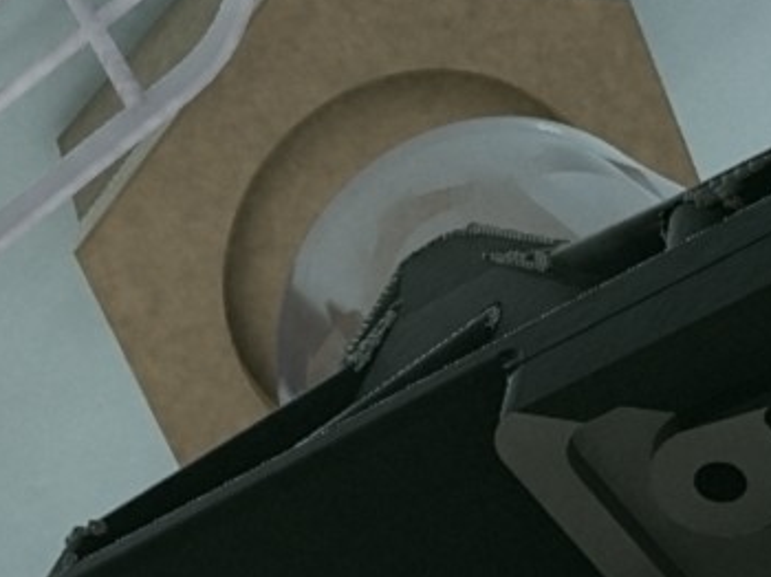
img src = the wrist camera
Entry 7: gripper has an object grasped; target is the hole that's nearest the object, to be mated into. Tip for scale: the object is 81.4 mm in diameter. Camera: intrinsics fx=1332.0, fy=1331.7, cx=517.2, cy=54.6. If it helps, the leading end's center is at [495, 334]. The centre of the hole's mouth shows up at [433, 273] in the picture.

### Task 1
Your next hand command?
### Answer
Move the object 4 mm left and 3 mm up in the image. Then push it straight in.
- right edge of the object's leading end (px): [696, 316]
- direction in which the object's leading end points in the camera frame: [-0.30, -0.07, 0.95]
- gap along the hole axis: 34 mm
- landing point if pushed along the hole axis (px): [453, 288]
